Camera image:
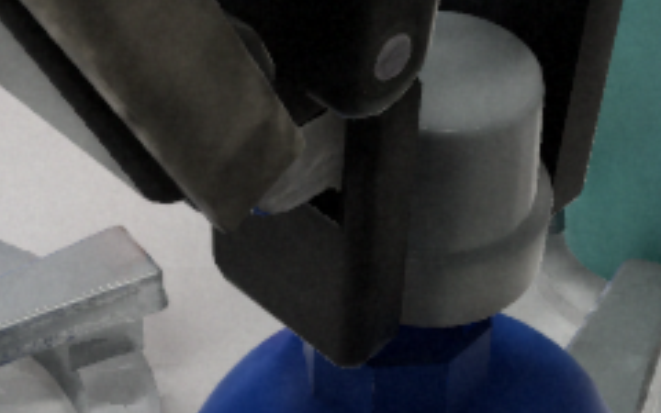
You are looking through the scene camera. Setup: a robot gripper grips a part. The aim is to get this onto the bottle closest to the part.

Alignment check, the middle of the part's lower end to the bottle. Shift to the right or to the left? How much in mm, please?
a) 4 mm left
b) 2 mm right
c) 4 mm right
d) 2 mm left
d
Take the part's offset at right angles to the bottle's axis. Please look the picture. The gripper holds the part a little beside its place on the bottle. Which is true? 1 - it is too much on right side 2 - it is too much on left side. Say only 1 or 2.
1
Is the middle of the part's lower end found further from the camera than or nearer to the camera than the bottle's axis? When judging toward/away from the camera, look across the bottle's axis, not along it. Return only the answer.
further
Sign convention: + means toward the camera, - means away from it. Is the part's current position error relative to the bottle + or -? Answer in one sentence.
The error is -.
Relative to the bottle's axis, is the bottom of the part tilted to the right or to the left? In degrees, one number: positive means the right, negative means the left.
-3
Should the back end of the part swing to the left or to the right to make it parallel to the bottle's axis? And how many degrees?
3° left
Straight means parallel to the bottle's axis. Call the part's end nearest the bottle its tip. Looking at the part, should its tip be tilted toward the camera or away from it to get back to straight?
toward
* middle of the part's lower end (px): [422, 243]
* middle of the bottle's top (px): [397, 308]
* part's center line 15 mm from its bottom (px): [436, 135]
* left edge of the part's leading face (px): [303, 233]
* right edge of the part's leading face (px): [541, 254]
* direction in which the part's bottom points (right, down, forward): [-0.01, 0.68, 0.73]
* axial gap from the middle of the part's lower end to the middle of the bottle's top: 4 mm
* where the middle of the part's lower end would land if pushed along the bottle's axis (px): [420, 272]
